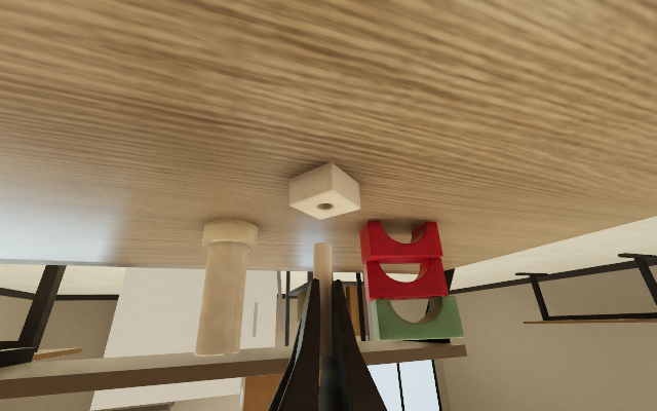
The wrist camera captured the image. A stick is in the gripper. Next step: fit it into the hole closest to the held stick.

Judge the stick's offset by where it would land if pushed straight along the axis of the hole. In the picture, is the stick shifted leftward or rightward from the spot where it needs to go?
It's shifted leftward.
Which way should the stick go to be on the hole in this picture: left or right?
right
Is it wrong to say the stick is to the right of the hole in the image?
Yes
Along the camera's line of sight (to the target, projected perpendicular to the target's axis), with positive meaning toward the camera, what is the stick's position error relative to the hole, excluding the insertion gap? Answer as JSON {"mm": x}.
{"mm": 6}
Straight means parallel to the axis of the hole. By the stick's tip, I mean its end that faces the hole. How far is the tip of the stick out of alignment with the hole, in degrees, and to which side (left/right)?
2 degrees, right
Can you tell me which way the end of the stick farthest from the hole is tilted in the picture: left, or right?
Left
